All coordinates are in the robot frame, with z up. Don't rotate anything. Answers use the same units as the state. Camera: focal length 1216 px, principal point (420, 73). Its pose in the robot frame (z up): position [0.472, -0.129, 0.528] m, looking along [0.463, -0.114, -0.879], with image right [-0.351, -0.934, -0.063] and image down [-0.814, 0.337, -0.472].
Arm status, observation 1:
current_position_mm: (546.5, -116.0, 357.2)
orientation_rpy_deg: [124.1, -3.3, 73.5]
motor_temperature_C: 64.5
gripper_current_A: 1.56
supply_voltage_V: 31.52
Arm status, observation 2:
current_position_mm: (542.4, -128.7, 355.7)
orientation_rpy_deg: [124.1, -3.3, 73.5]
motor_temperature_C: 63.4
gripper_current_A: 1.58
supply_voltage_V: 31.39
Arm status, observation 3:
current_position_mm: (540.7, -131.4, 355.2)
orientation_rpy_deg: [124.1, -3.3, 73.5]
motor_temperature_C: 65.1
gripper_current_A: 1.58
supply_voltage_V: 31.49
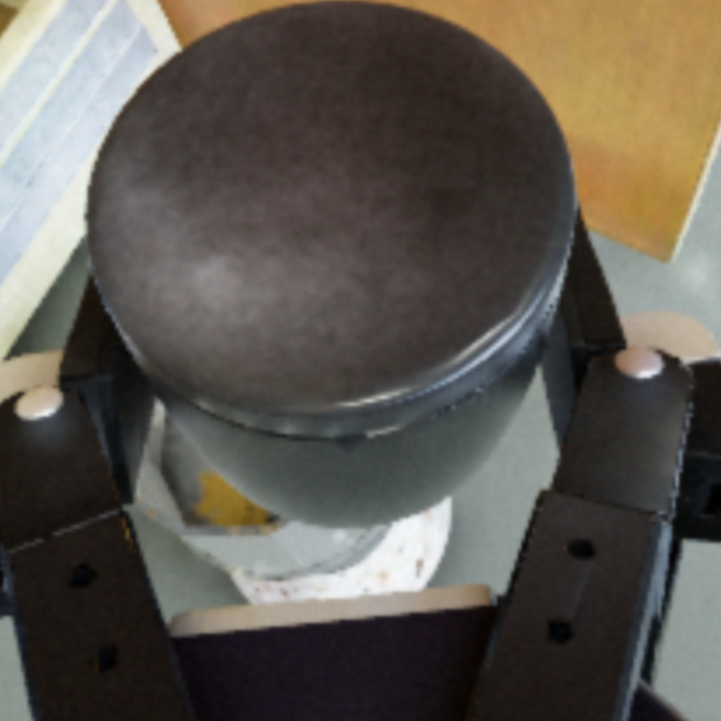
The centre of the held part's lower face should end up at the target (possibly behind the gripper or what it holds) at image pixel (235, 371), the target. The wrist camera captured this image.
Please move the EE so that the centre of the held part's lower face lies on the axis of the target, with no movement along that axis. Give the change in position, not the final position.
(7.0, 18.0, 0.0)
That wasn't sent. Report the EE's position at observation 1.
(546.5, -116.0, 357.2)
